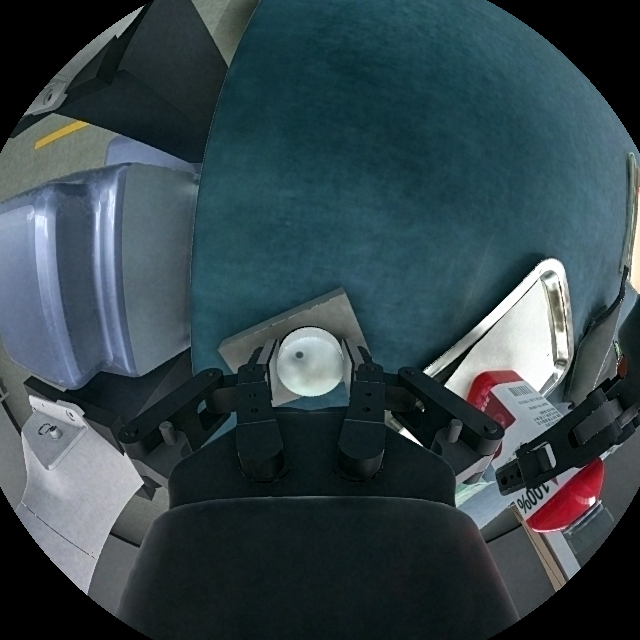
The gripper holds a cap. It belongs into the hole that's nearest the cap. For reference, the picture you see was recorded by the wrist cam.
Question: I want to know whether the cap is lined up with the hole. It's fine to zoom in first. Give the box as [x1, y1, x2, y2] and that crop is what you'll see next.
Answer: [250, 290, 370, 410]
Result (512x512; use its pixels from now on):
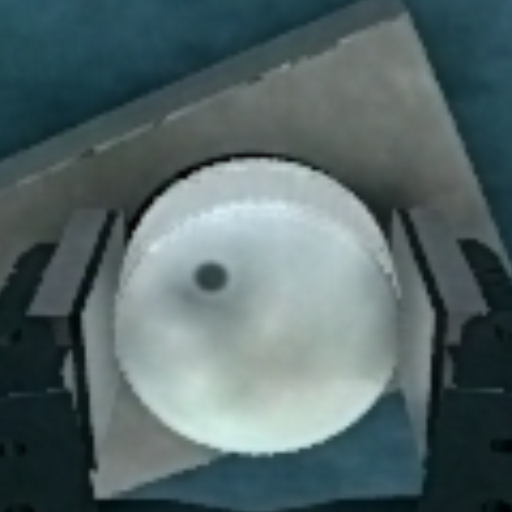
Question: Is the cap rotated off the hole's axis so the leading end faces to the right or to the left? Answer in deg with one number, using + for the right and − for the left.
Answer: 0
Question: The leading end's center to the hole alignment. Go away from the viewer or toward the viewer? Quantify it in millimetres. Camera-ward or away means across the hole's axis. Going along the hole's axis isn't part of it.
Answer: 0 mm
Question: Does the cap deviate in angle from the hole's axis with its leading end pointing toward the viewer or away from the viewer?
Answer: Away
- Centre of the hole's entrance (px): (253,276)
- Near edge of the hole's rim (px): (248,152)
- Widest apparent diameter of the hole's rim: 268 px
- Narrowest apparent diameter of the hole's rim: 231 px
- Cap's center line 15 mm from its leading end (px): (259,329)
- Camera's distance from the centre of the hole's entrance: 16.5 cm
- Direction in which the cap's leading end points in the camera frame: [-0.05, -0.30, 0.95]
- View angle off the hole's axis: 30°
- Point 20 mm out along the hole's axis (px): (256,347)
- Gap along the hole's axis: 3 mm
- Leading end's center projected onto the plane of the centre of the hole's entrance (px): (257,274)
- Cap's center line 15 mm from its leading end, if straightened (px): (260,336)
